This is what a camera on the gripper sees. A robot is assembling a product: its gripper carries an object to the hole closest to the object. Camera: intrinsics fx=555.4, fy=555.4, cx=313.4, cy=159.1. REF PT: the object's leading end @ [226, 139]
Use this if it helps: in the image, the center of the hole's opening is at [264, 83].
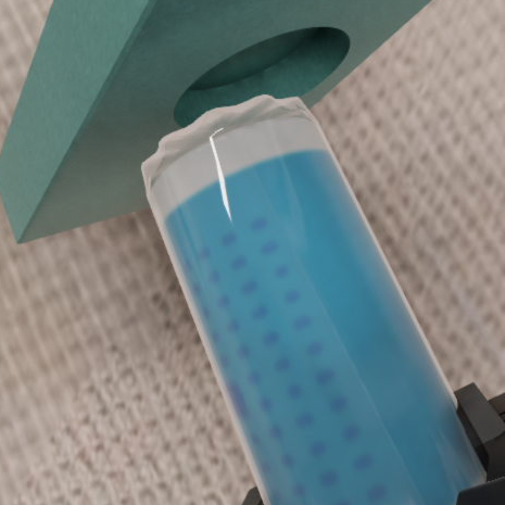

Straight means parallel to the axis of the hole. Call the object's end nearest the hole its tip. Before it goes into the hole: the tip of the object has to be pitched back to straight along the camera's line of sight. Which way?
Toward the lens

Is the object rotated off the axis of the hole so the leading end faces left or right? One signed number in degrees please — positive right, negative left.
1

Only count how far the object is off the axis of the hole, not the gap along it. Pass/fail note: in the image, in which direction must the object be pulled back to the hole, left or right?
Right

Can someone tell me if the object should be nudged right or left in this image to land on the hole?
It should be nudged right.

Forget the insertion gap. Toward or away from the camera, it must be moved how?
Toward the camera

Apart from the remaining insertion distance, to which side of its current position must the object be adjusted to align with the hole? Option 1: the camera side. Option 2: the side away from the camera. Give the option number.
1

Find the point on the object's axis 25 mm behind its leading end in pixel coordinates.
[265, 229]

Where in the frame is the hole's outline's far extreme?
[272, 111]

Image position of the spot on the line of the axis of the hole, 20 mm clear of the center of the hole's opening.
[298, 154]

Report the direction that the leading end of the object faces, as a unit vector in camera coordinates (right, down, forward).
[-0.42, -0.87, 0.27]

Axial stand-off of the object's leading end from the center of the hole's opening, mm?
7.5 mm

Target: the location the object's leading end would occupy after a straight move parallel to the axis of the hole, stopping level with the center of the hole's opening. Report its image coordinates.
[214, 114]

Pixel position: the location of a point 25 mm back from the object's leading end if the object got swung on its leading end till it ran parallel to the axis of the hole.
[267, 229]

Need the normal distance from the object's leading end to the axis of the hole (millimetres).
15.5 mm
